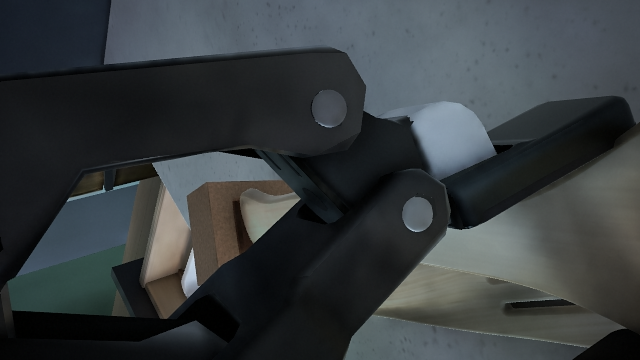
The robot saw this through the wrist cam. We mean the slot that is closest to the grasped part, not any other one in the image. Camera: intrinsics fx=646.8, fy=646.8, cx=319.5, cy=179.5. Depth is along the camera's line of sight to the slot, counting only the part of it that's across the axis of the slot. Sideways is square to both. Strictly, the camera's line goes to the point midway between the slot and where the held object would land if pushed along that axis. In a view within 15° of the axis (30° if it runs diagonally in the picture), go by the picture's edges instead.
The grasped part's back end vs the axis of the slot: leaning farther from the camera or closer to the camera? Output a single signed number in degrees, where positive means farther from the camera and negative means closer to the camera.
-12.2
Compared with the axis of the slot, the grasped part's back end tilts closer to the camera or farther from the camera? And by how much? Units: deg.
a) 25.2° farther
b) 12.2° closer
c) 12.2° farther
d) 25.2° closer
b
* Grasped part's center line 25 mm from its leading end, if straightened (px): [271, 206]
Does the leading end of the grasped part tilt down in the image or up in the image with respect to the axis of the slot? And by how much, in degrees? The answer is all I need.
10.0° up
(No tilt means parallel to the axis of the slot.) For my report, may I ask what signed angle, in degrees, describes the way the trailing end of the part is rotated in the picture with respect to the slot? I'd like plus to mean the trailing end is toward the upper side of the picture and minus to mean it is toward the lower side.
-10.0°
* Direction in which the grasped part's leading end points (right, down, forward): [-0.42, 0.02, 0.91]
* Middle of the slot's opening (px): [243, 227]
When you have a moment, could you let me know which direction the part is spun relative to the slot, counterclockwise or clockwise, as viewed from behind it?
Counterclockwise
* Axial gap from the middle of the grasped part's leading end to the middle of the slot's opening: 6.4 mm
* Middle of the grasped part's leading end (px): [247, 218]
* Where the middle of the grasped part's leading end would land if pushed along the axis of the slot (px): [242, 221]
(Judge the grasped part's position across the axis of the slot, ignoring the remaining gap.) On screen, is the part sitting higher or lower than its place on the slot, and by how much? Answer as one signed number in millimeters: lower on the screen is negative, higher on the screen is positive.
+2.7 mm
